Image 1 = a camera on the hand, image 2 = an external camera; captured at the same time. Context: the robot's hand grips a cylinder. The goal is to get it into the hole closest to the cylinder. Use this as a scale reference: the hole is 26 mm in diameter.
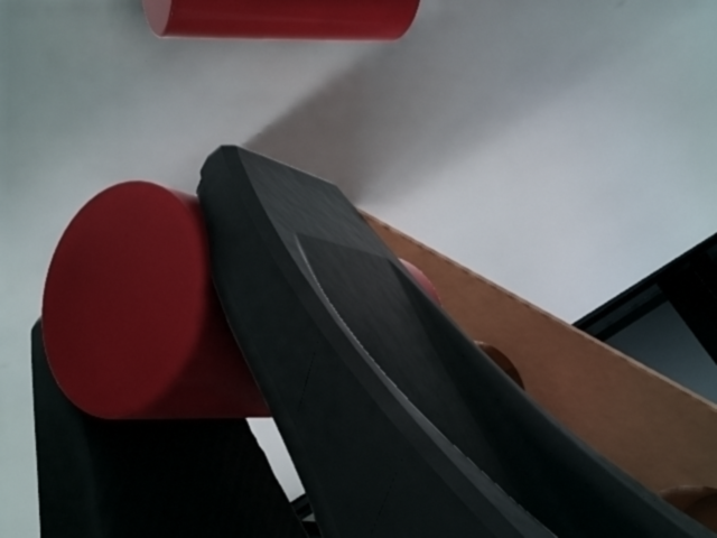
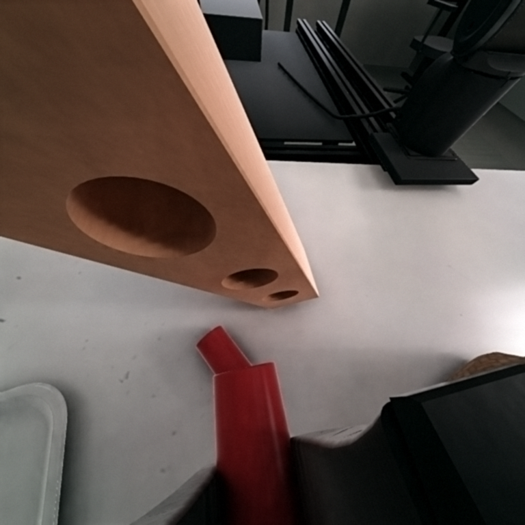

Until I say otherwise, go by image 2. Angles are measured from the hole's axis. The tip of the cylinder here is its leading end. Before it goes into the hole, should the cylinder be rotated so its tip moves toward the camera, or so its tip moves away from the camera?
It should be rotated so its tip moves toward the camera.

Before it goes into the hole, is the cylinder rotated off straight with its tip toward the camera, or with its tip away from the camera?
It's rotated with its tip away from the camera.

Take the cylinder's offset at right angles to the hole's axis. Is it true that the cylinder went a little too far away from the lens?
Yes

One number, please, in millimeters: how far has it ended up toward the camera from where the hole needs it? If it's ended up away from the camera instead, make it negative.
-4.1 mm

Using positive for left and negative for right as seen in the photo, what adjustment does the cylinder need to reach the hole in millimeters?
-7.3 mm

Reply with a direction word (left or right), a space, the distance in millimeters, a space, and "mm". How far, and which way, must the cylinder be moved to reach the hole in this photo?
right 7.3 mm

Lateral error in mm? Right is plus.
-7.3 mm
